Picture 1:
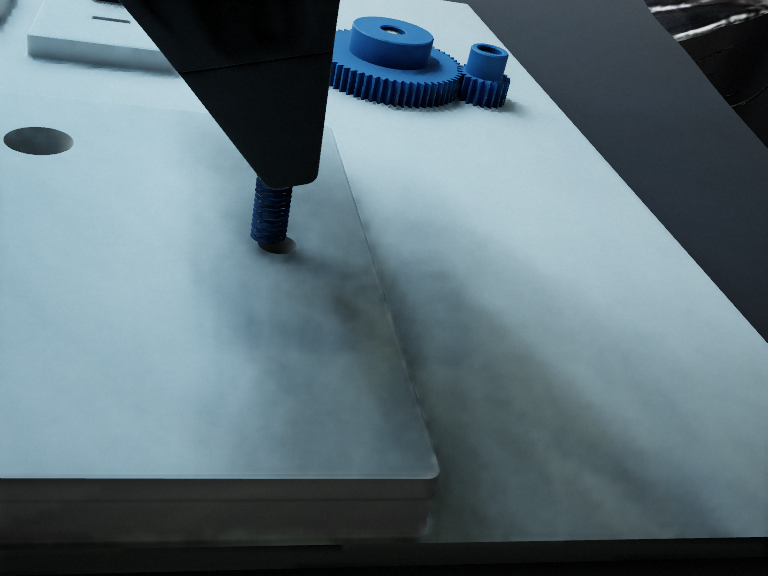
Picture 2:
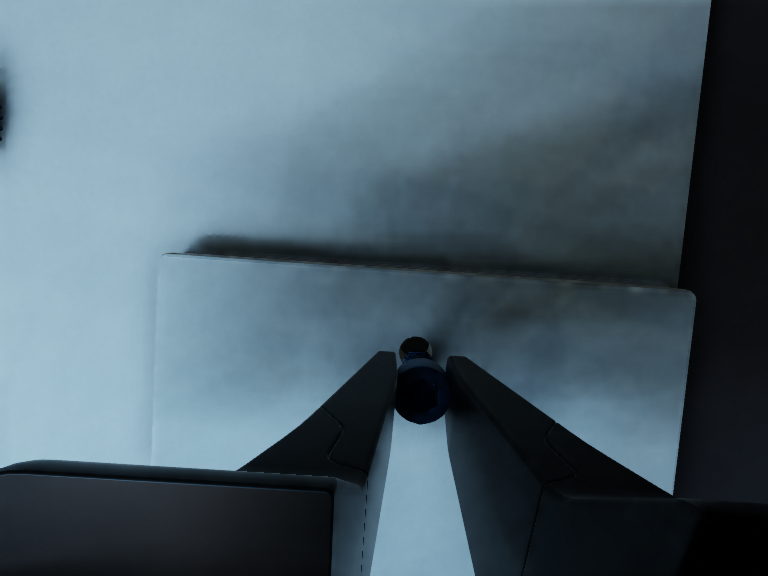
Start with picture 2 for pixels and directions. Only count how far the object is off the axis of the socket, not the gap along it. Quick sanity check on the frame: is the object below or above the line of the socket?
Below
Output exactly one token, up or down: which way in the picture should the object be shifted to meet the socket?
up
